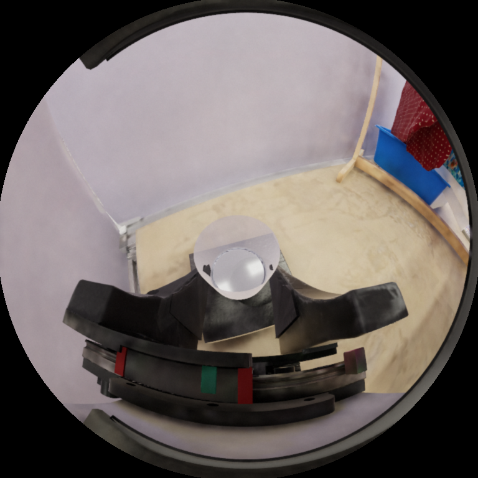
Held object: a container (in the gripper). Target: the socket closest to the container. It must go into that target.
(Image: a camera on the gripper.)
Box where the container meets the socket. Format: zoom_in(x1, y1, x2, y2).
zoom_in(170, 200, 310, 340)
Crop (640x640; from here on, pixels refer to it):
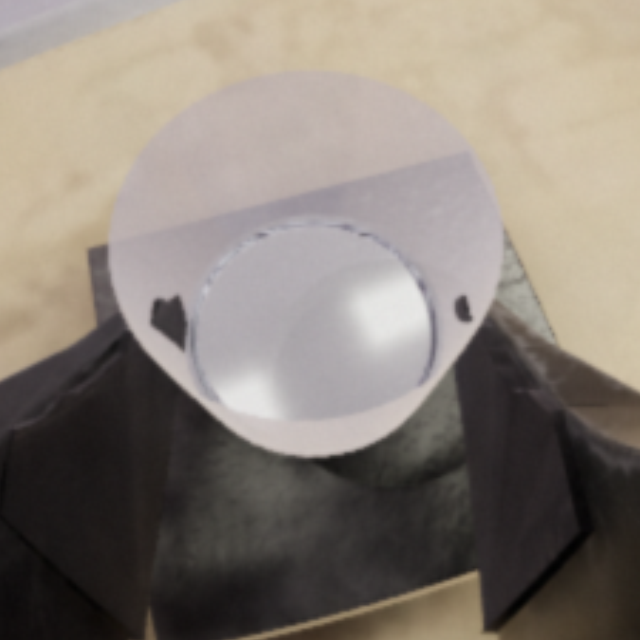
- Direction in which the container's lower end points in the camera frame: [0.03, 0.53, 0.85]

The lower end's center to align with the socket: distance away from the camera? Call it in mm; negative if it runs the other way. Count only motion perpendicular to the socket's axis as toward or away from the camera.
-0.9
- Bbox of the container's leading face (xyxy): [185, 218, 442, 457]
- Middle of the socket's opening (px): (391, 366)
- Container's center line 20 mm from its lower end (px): (310, 291)
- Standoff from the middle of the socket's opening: 18.8 mm

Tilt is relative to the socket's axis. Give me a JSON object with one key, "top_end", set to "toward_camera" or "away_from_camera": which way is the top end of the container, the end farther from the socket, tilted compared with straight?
{"top_end": "toward_camera"}

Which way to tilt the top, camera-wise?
Away from the camera.
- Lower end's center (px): (313, 330)
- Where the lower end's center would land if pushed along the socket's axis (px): (317, 363)
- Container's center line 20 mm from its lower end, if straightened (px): (307, 287)

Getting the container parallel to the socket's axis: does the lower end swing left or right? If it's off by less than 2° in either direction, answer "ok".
ok

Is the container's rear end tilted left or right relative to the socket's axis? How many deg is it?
1° right
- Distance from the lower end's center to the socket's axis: 16.6 mm
